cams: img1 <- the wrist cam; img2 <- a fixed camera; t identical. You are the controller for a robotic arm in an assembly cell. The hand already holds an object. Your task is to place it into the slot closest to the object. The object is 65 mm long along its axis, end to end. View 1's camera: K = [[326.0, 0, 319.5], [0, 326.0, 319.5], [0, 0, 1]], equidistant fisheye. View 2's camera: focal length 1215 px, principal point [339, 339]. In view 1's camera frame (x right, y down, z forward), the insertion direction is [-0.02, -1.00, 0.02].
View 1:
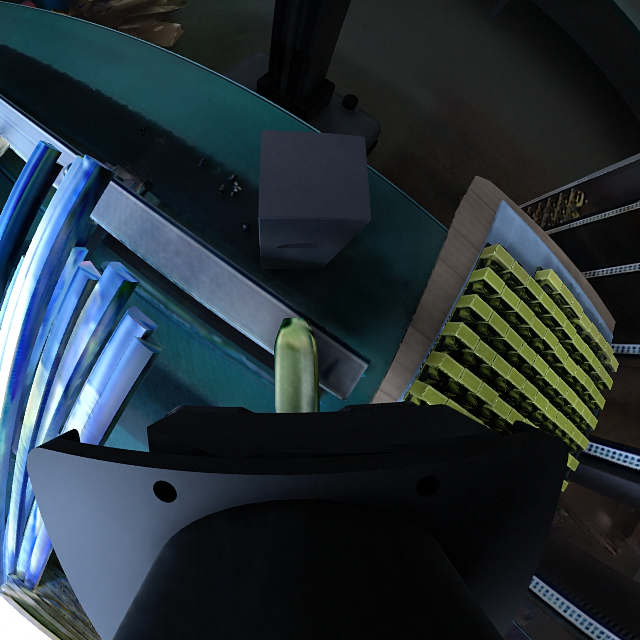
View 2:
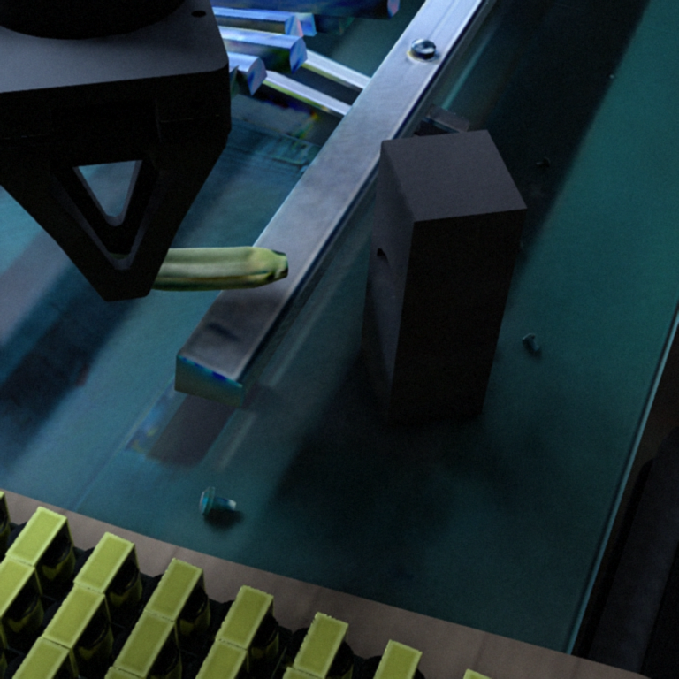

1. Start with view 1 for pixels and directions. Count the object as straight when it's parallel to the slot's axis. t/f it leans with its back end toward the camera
true
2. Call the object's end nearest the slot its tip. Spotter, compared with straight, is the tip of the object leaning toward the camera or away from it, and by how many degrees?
Away from the camera, 5°
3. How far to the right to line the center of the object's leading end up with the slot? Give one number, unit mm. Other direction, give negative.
3.8
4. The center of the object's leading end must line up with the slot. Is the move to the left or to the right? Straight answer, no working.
right
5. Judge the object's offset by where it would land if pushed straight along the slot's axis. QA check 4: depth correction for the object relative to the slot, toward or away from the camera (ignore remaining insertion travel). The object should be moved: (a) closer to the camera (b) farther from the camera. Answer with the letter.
b
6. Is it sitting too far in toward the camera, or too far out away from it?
Too far in toward the camera
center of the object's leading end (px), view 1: [295, 318]
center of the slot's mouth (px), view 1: [302, 245]
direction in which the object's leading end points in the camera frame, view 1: [-0.01, -0.99, 0.10]
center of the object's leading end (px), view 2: [287, 262]
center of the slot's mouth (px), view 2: [386, 269]
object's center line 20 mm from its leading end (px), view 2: [228, 265]
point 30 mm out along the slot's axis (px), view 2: [301, 279]
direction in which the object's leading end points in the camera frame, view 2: [0.97, -0.06, 0.24]
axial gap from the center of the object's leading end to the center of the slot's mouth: 34.3 mm
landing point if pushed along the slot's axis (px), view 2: [384, 250]
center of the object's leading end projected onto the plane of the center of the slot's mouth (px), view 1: [294, 243]
